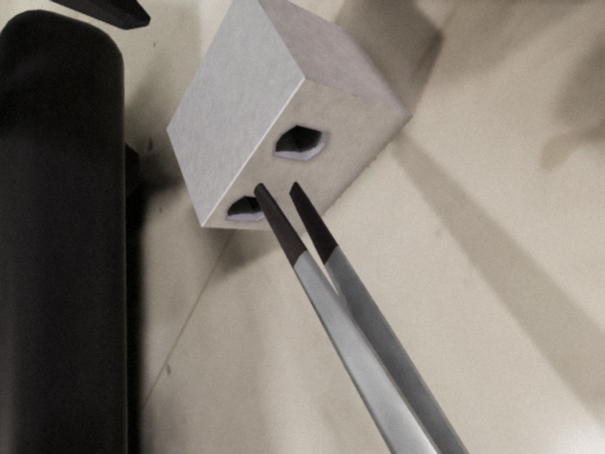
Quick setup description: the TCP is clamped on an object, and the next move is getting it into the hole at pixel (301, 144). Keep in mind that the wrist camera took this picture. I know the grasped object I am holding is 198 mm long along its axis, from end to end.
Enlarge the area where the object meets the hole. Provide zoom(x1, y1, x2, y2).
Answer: zoom(90, 50, 380, 340)
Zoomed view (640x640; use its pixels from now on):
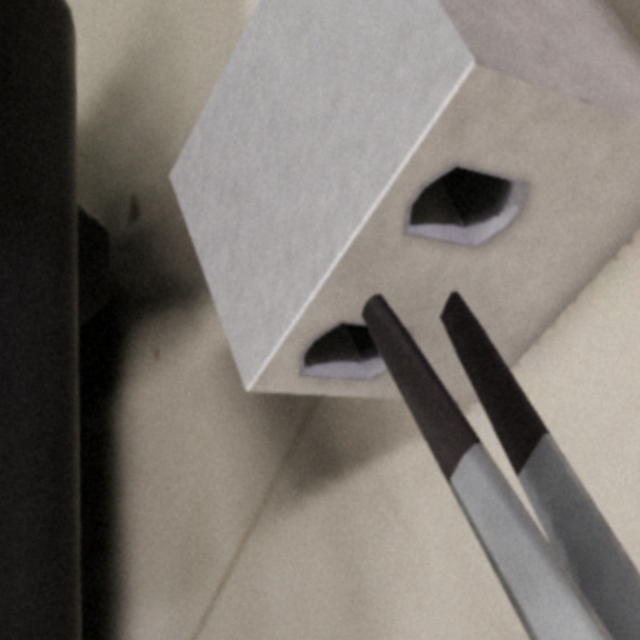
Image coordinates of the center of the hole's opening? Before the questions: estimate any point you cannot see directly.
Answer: [466, 208]
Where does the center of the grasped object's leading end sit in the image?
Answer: [411, 305]
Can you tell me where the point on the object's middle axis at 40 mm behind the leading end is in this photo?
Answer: [535, 520]
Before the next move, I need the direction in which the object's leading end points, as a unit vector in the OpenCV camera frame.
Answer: [-0.43, -0.73, 0.53]
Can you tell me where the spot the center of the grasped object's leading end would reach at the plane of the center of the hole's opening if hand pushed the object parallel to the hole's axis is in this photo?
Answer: [382, 245]
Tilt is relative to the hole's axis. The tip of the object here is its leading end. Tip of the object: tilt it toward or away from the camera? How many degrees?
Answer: Toward, 4°
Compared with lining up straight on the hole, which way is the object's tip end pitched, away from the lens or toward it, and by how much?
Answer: Away from the lens, 4°
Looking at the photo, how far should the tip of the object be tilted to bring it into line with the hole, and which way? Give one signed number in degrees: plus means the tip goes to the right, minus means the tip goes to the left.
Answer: 4°
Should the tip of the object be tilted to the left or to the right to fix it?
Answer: The tip should be tilted to the right.
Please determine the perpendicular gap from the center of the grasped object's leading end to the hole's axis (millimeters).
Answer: 14.4 mm
